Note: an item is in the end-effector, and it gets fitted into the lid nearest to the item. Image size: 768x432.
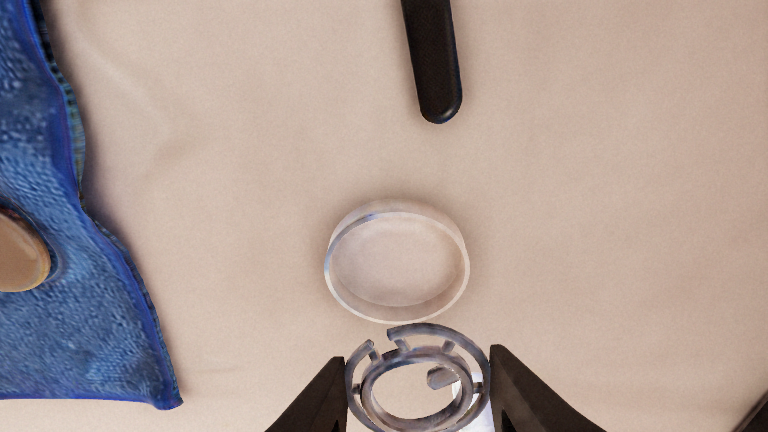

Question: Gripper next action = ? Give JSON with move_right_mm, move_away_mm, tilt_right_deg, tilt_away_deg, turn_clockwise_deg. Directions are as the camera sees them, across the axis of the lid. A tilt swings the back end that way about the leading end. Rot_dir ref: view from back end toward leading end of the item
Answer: {"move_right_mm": -4.1, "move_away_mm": -5.2, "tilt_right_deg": 1, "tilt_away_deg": 8, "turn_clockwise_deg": 0}
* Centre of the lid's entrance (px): [396, 273]
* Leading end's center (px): [414, 381]
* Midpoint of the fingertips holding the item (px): [416, 369]
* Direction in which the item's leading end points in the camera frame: [0.03, -0.42, 0.91]
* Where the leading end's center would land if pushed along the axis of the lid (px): [409, 285]
